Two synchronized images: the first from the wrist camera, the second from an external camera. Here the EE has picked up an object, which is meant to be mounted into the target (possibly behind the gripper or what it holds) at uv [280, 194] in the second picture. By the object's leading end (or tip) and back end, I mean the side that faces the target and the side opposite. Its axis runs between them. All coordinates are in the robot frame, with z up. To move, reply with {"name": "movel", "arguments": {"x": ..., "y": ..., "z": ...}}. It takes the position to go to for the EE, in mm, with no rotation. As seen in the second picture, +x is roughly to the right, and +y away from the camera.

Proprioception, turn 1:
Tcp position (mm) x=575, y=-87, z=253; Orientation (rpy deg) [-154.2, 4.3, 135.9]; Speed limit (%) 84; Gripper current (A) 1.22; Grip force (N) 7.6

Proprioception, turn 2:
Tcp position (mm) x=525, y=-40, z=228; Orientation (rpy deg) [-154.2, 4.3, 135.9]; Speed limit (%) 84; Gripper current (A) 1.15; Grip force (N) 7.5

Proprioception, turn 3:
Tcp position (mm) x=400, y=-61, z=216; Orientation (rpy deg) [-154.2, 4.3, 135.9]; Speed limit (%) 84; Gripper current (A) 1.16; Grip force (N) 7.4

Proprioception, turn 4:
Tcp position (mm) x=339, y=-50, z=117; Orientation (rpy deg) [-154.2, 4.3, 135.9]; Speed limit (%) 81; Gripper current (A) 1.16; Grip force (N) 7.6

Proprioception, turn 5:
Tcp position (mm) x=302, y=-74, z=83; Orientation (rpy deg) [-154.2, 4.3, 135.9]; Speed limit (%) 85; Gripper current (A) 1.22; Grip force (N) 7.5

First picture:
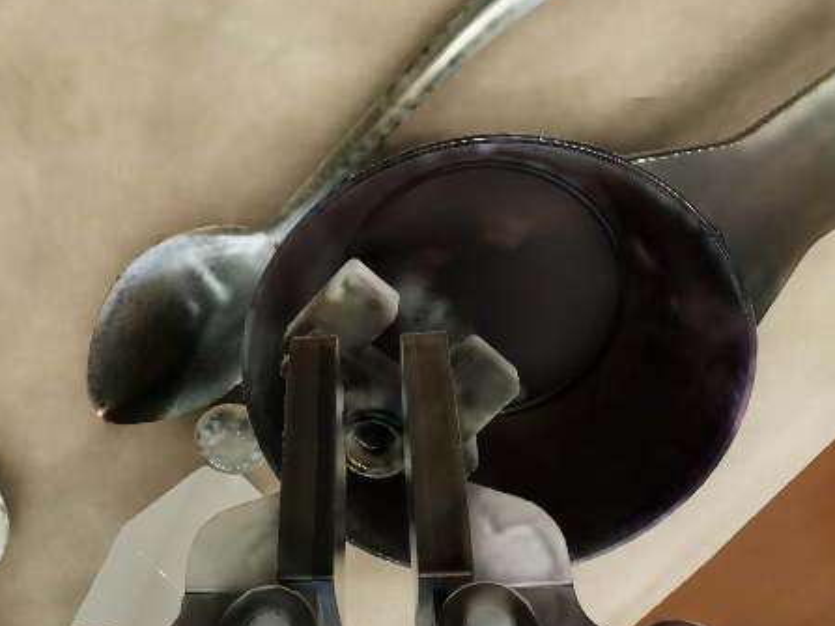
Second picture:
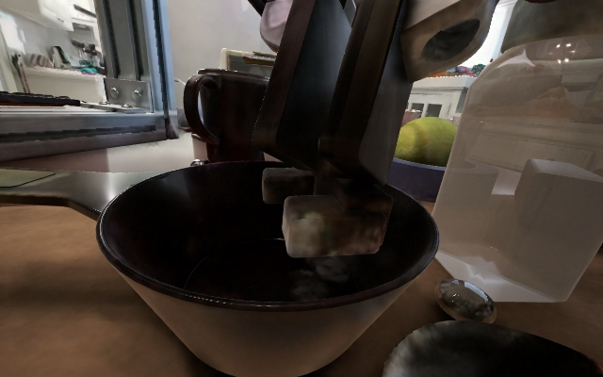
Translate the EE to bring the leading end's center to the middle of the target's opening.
{"name": "movel", "arguments": {"x": 295, "y": -59, "z": 82}}
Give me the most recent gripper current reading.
1.22 A
